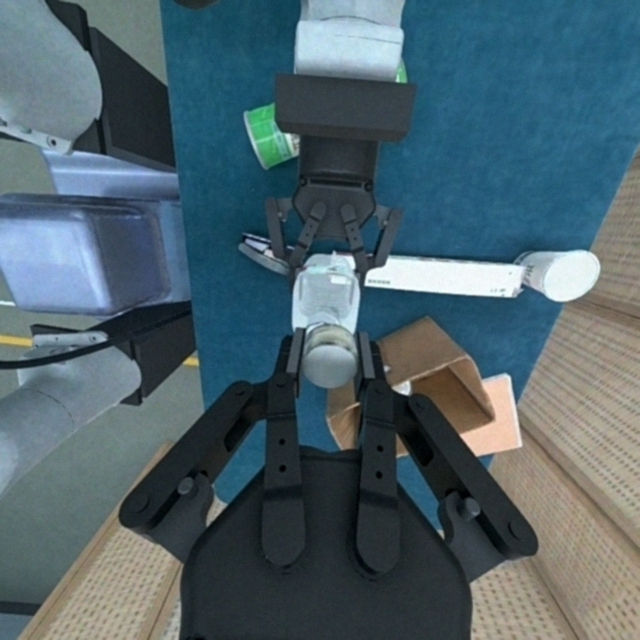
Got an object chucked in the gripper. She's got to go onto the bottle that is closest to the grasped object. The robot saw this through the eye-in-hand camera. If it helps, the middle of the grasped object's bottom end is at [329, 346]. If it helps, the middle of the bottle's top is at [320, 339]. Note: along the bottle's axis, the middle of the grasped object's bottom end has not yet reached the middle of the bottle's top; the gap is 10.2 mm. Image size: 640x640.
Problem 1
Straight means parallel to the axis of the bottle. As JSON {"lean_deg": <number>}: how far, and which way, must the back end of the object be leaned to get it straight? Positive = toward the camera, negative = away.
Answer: {"lean_deg": 3.0}

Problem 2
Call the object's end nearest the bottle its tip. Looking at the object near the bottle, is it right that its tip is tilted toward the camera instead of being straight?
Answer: Yes
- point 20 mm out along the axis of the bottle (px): [319, 354]
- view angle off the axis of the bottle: 26.0 degrees
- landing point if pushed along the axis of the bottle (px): [329, 339]
